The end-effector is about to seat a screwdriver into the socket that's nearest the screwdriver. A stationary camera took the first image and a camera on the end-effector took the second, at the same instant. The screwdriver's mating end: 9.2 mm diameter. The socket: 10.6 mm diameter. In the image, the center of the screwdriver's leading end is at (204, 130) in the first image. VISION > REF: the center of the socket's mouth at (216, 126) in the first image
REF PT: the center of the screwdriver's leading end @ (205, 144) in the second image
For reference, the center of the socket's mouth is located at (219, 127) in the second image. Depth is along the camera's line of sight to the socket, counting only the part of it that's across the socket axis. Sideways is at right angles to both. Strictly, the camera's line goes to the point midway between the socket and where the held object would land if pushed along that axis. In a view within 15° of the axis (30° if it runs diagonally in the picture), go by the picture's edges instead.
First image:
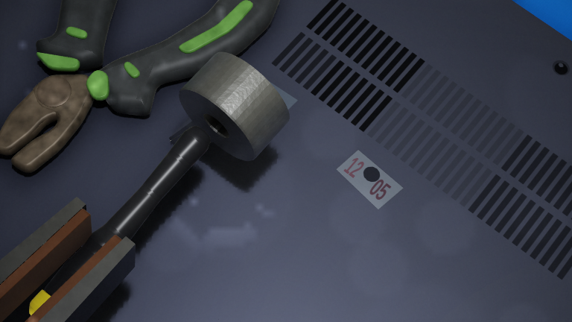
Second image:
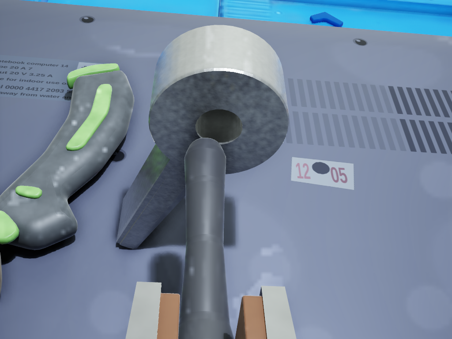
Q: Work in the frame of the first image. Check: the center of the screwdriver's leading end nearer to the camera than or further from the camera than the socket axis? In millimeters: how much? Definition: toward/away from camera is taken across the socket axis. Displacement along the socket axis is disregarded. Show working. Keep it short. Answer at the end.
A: The first image: leading end at (204, 130), socket at (216, 126)
The second image: leading end at (205, 144), socket at (219, 127)
Let g be the gap along the axis, d the offset away from the first image's camera, and s the offset to the right in the first image
s ≈ -1.7 mm
In the first image it looks 3.6 mm out along the axis: 0.95 g + 0.3 d = 3.6
In the second image it looks 3.8 mm out along the axis: 0.67 g + 0.68 d + 0.29 s = 3.8
Solving: g = 2.6 mm, d = 3.7 mm
=> 3.7 mm further
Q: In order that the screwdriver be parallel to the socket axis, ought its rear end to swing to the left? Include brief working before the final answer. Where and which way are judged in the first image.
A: Leading end at (204, 130)
30 mm back along its center line: (143, 202)
If it were straight, that would be at (140, 198)
The difference has a component of 4.6 px to the right
At about 3.24 px/mm, that's 4.6 / 3.24 = 1.4 mm
Its rear end leans asin(1.4 / 30) = 3° that way, so its leading end points to the left
=> Yes
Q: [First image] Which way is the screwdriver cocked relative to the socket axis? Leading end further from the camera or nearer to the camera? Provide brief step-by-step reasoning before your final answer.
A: Leading end at (204, 130)
30 mm back along its center line: (143, 202)
If it were straight, that would be at (140, 198)
The difference has a component of 1.7 px further from the camera
At about 0.63 px/mm, that's 1.7 / 0.63 = 2.7 mm
Its rear end leans asin(2.7 / 30) = 5° that way, so its leading end points nearer to the camera
=> Nearer
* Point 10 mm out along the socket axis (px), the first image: (195, 148)
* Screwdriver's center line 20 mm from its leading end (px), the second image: (204, 218)
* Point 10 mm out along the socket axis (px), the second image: (219, 158)
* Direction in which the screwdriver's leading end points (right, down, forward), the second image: [-0.02, -0.79, 0.61]
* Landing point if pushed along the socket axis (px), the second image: (205, 136)
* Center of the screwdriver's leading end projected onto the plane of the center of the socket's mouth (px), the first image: (209, 124)
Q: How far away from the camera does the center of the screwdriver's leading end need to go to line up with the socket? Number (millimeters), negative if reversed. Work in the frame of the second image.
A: -2.9
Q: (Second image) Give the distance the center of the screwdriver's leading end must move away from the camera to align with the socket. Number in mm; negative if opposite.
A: -2.9
